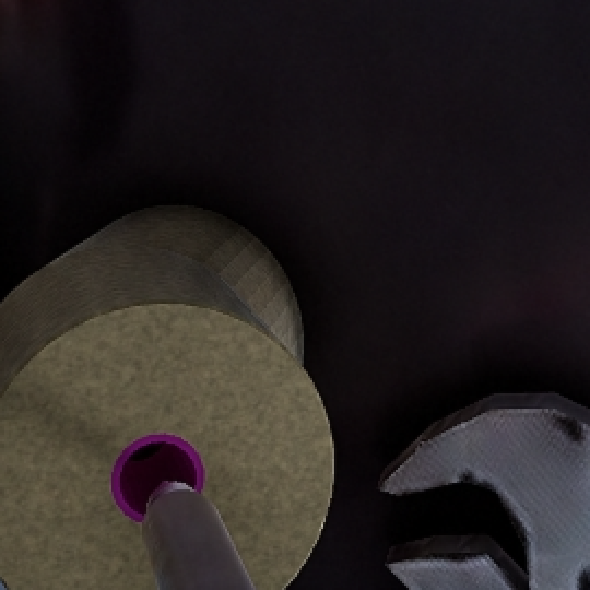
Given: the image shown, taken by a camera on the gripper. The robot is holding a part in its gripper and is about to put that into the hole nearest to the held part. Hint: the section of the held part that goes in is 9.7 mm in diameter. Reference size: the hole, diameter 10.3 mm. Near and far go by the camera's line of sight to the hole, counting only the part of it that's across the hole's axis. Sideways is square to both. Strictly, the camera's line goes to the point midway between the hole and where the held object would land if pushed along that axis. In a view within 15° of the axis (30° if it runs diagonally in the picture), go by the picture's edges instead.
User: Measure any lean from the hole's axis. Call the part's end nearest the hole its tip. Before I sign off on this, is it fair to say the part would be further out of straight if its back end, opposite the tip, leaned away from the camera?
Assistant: No
